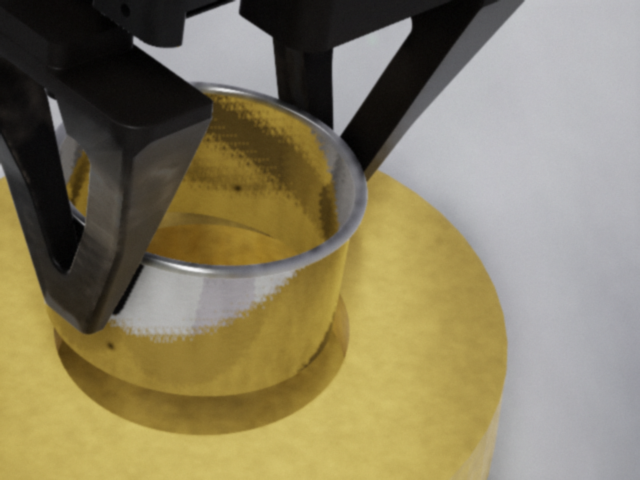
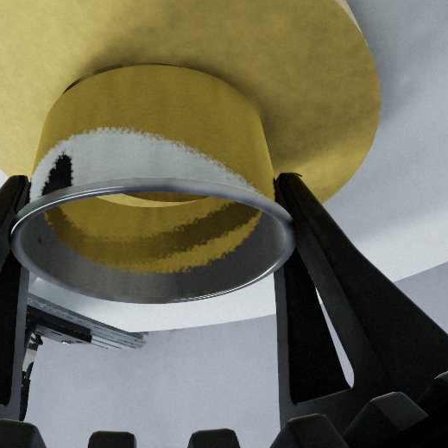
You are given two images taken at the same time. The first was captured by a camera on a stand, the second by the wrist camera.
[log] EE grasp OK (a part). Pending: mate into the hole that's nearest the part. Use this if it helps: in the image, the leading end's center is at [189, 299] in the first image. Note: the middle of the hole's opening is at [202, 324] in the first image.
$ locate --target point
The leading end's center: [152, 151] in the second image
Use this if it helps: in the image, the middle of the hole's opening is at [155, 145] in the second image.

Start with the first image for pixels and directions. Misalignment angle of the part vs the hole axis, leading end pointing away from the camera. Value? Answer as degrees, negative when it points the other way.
-6
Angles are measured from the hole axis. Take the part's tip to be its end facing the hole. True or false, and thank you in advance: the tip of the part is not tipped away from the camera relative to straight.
True
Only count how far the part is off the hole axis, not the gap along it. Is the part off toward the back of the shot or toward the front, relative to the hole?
Toward the back
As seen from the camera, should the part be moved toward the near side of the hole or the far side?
near
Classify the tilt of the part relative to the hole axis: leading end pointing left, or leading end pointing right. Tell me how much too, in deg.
5° left
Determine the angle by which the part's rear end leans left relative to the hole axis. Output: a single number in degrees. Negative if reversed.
-5
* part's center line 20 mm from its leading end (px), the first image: [199, 228]
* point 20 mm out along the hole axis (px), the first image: [203, 260]
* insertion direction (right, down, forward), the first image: [-0.05, 0.73, 0.68]
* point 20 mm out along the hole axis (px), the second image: [146, 200]
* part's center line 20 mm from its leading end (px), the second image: [152, 209]
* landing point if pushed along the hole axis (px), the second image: [155, 137]
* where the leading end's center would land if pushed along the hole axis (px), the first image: [189, 316]
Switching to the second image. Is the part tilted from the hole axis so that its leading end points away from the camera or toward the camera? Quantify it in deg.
1° away
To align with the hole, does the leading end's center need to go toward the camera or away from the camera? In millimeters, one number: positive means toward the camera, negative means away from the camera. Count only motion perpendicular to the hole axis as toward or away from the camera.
-3.9
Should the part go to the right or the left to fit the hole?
It should go to the right.
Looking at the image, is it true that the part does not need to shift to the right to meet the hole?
No
